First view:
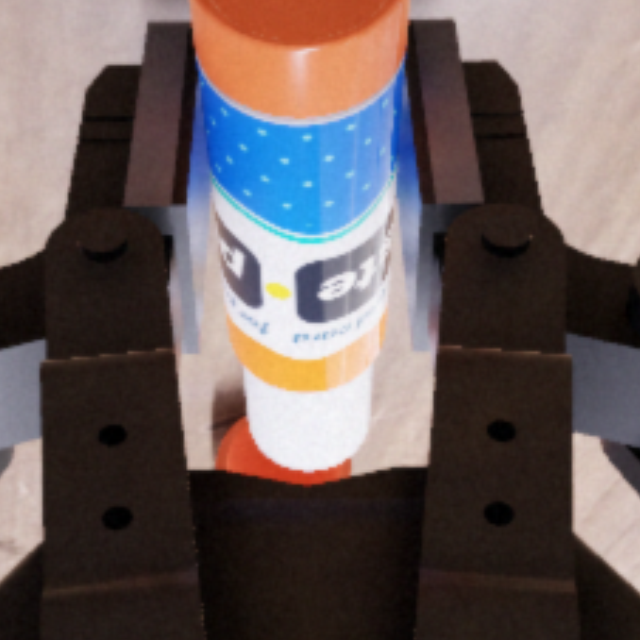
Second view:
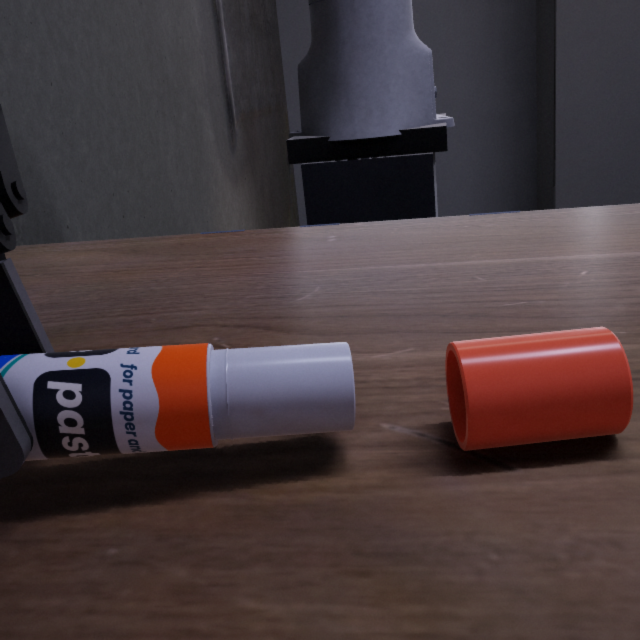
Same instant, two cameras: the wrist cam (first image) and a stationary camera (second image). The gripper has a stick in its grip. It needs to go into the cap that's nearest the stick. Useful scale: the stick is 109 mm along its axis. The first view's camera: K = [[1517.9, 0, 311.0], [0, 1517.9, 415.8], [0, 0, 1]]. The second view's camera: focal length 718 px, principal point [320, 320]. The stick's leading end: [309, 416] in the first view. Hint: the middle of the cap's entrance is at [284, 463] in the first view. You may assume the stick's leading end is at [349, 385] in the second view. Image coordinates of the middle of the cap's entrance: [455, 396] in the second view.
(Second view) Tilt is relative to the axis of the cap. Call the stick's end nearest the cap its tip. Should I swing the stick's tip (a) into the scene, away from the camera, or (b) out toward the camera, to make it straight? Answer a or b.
b
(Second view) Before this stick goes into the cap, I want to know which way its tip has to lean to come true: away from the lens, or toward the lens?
Toward the lens
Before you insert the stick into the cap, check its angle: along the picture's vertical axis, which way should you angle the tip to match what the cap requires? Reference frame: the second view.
Up
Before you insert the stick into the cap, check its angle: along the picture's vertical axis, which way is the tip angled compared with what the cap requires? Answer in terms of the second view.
Down
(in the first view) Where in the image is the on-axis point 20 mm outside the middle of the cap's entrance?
[287, 408]
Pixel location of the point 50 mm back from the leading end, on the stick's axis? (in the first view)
[305, 258]
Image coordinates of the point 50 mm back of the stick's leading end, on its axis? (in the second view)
[132, 400]
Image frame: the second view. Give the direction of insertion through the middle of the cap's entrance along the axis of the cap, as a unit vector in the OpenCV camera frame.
[0.99, -0.11, -0.01]
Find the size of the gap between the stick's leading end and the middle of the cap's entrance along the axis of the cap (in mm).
24.0 mm
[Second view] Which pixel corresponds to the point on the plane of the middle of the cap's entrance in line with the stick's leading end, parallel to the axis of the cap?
[452, 375]
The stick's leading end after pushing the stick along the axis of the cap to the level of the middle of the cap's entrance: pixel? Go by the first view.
[302, 481]
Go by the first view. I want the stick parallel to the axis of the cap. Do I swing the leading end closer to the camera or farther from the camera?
closer
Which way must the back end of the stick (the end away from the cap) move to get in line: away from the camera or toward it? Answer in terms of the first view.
Away from the camera
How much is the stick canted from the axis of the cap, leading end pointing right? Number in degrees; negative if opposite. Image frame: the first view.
+3.0
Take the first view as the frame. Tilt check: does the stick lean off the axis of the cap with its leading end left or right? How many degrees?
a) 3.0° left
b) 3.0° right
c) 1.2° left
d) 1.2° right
b
